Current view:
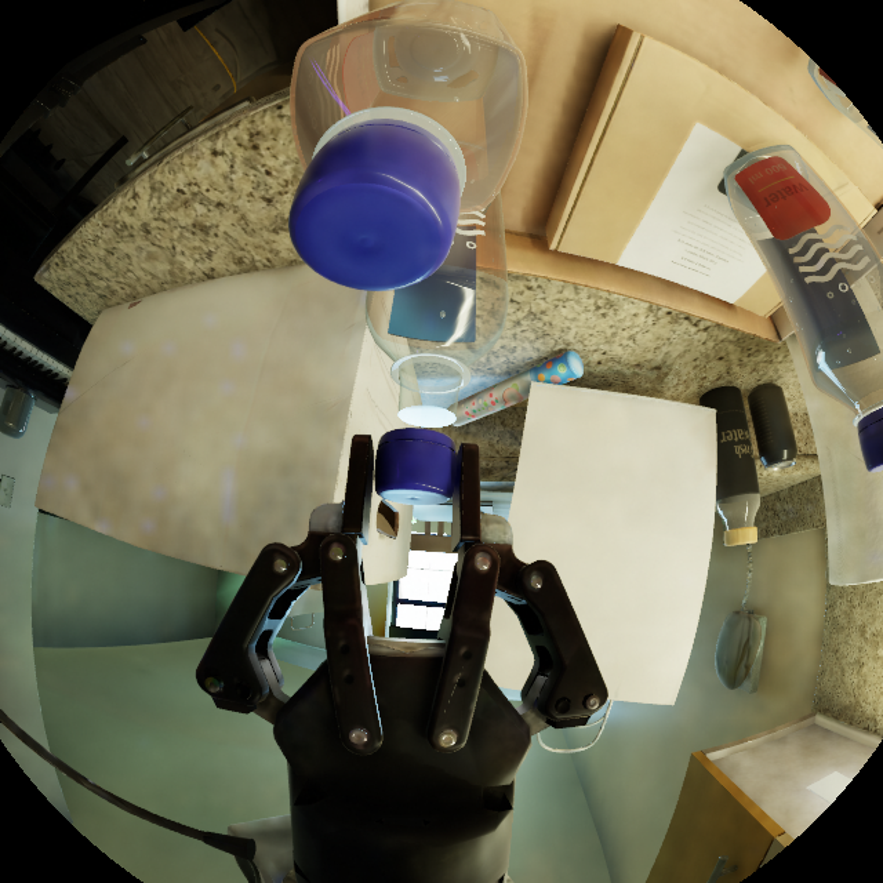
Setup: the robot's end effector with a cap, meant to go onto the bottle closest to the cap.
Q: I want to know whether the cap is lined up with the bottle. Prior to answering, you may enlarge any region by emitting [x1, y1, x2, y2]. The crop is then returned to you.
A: [320, 380, 490, 550]
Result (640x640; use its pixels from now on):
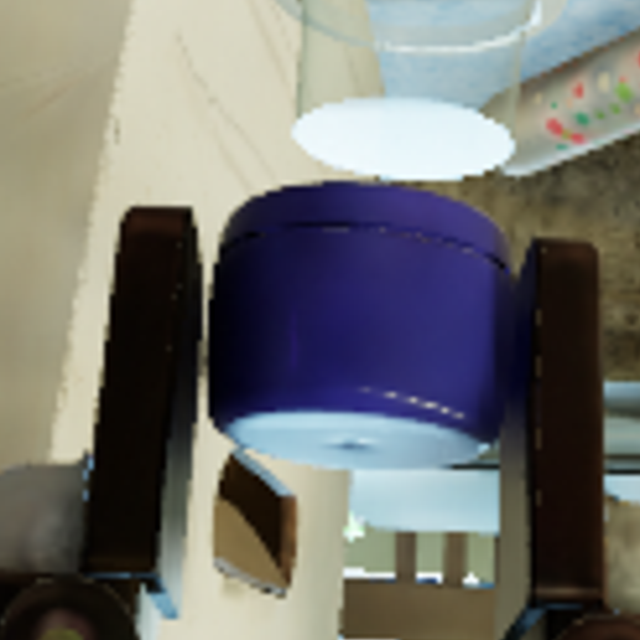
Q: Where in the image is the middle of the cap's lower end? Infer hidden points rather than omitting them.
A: (367, 237)
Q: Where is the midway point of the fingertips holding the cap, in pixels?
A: (366, 253)
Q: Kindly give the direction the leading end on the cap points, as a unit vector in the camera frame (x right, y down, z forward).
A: [0.05, -0.93, 0.37]
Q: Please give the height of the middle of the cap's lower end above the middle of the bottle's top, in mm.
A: 9.7 mm
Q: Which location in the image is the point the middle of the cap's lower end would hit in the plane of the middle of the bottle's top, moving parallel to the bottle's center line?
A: (375, 151)
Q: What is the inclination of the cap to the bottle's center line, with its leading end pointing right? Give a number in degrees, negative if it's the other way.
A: -0.2
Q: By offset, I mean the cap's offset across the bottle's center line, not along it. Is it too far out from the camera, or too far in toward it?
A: Too far out from the camera, 3.2 mm.
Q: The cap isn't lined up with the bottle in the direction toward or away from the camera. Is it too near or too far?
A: Too far
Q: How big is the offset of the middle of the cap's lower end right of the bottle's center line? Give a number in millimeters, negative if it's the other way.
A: -2.9
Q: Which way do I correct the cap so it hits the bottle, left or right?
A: right
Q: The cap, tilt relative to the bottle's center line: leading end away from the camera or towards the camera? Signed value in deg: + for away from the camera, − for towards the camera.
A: 3.9
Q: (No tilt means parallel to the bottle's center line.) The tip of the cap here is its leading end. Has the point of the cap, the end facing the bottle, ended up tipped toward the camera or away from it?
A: Away from it
